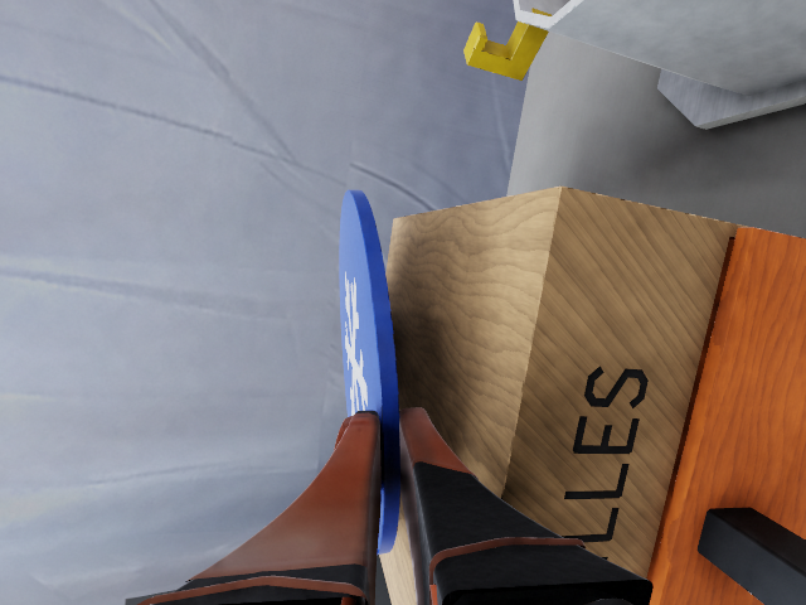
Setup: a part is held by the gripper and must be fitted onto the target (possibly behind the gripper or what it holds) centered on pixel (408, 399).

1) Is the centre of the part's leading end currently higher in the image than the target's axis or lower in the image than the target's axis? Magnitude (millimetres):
15.8 mm higher
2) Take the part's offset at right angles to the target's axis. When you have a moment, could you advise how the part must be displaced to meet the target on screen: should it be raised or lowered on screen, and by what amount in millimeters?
Lowered, 15.8 mm
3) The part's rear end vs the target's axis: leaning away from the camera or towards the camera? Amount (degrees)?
4° away
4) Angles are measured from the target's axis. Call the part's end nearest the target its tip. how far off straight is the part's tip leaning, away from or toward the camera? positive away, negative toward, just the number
-4°
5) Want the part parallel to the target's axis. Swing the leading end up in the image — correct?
no
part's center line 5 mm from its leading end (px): (353, 362)
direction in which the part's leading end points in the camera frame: [0.97, -0.06, 0.22]
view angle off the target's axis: 73°
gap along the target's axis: 22.4 mm
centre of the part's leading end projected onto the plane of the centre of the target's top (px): (411, 364)
